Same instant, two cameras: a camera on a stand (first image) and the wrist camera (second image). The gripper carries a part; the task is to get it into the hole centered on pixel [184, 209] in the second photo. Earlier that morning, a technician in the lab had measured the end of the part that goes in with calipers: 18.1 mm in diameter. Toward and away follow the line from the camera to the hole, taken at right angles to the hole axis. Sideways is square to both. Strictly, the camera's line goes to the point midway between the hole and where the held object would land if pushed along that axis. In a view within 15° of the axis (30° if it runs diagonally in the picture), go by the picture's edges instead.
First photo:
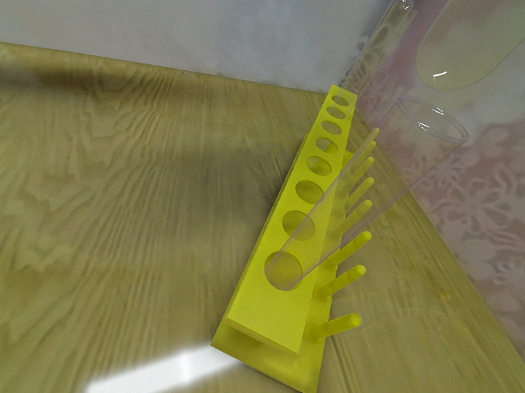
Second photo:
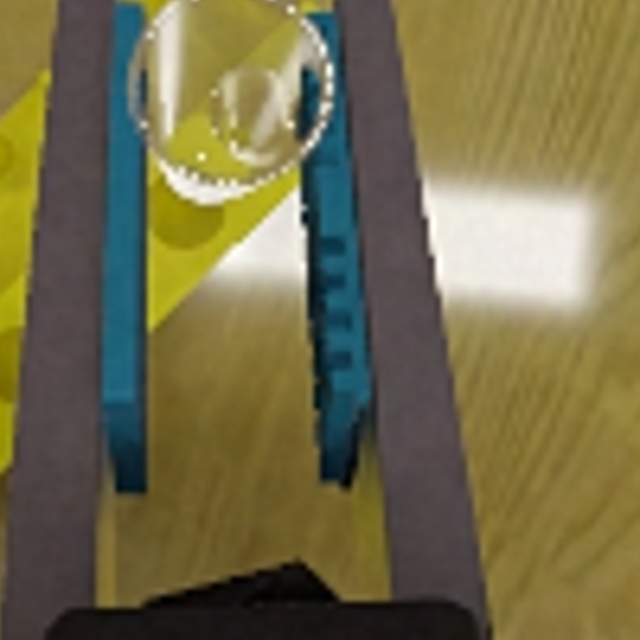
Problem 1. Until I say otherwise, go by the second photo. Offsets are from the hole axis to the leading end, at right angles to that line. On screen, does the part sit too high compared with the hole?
Yes

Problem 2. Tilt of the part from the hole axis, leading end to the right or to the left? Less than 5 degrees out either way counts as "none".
none

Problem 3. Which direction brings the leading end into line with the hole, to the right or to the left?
Left
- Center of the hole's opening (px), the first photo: [298, 224]
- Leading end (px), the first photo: [429, 86]
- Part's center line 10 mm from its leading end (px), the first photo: [462, 47]
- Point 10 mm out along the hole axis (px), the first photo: [304, 216]
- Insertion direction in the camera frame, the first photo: [-0.24, 0.60, 0.77]
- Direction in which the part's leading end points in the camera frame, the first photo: [-0.25, 0.60, 0.76]
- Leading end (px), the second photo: [207, 159]
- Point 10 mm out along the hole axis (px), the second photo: [184, 209]
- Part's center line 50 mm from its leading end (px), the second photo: [210, 148]
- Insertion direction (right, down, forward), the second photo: [-0.09, 0.18, 0.98]
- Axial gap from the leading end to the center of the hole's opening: 96.5 mm
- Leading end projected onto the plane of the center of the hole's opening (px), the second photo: [201, 171]
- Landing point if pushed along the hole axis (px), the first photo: [300, 241]

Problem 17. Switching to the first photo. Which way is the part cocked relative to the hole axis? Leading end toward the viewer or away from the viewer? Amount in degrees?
Toward, 0.3 degrees
